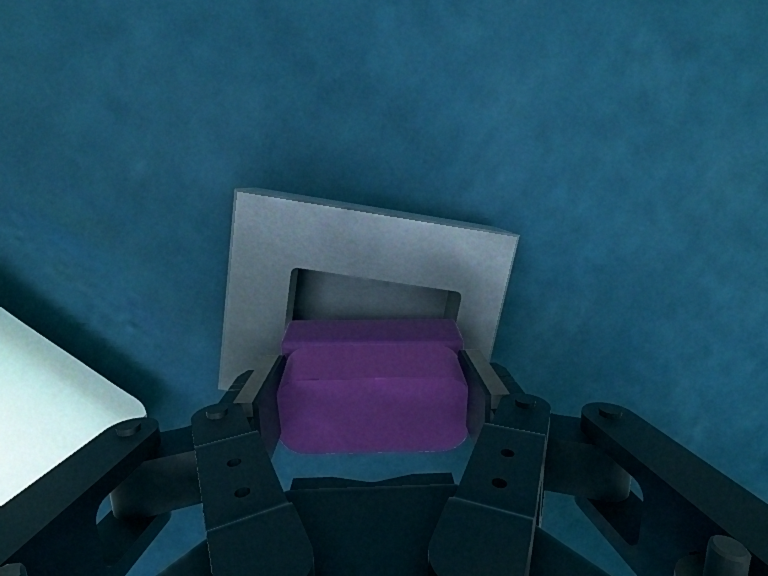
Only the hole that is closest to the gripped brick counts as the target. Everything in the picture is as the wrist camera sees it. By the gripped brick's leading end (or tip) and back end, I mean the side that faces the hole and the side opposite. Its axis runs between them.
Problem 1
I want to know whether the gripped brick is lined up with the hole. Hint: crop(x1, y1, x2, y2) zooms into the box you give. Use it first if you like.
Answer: crop(220, 210, 580, 570)
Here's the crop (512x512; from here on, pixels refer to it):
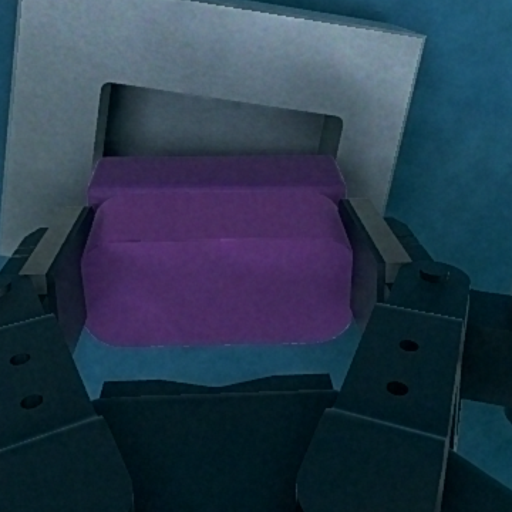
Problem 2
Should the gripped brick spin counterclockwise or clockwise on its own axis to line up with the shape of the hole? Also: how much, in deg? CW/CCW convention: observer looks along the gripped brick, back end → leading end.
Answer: Clockwise, 9 degrees
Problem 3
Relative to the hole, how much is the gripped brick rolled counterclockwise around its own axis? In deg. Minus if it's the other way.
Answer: 9
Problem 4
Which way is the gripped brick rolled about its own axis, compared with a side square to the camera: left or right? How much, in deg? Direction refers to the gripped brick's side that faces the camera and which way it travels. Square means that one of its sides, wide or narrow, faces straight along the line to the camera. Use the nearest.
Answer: Right, 1 degree
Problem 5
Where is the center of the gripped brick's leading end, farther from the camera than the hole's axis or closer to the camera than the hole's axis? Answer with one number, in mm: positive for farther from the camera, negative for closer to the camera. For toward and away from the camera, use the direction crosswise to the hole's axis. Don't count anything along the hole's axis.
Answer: 13.1
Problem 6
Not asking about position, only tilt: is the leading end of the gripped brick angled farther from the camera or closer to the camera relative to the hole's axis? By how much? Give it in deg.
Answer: Closer, 8 degrees
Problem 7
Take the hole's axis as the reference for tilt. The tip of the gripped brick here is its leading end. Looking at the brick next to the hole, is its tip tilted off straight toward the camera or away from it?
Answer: Its tip is tilted off toward the camera.
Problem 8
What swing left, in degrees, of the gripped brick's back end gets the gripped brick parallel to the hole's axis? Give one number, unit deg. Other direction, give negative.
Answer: -1
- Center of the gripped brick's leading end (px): [217, 207]
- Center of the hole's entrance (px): [215, 159]
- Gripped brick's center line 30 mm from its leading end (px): [218, 271]
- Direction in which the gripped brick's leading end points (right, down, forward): [-0.04, -0.37, 0.93]
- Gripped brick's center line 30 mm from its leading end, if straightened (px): [220, 256]
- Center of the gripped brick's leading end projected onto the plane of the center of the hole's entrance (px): [216, 202]
